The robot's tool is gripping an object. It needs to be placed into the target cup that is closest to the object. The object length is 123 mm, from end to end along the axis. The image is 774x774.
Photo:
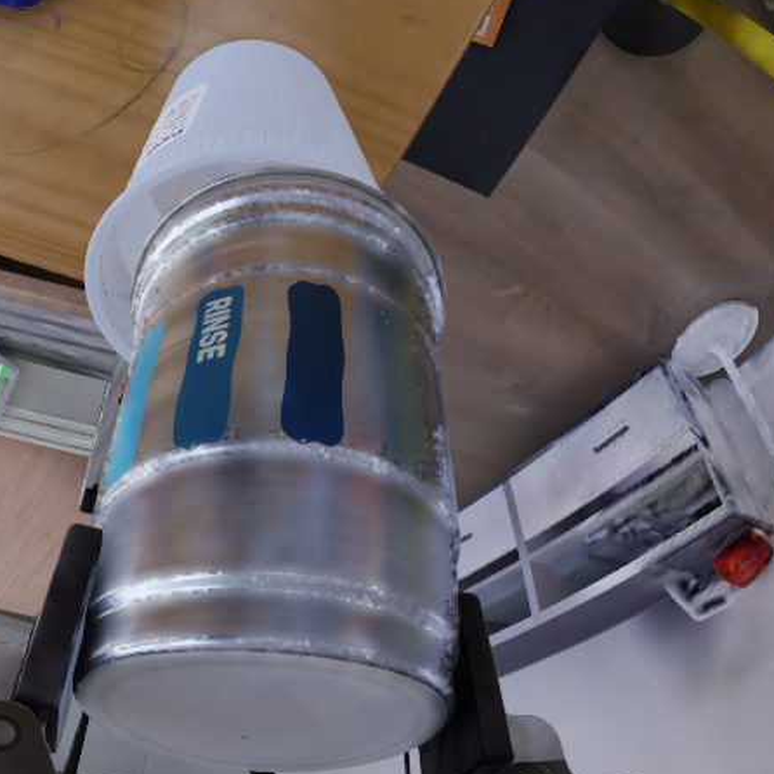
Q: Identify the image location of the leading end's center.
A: x=287, y=313
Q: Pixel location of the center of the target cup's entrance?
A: x=252, y=298
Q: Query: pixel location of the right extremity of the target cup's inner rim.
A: x=412, y=294
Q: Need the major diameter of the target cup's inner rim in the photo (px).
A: 320 px
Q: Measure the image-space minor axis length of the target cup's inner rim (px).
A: 242 px
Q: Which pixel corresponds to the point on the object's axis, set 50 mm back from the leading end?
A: x=282, y=432
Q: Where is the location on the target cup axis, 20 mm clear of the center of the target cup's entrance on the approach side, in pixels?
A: x=252, y=340
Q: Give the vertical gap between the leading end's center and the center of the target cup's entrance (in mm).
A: 23 mm
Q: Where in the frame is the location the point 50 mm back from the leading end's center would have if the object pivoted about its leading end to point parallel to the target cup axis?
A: x=294, y=451
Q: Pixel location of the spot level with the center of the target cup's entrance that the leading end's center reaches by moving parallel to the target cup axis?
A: x=284, y=264
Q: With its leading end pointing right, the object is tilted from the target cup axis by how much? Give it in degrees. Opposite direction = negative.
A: +3
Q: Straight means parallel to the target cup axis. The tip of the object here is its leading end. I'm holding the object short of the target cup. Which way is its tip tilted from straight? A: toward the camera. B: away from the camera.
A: B
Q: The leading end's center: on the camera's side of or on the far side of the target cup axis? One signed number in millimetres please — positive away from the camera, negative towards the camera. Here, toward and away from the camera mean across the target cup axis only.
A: -15
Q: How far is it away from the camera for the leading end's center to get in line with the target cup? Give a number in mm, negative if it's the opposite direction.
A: +15
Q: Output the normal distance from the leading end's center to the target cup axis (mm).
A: 18 mm
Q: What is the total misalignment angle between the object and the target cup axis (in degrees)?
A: 9 degrees
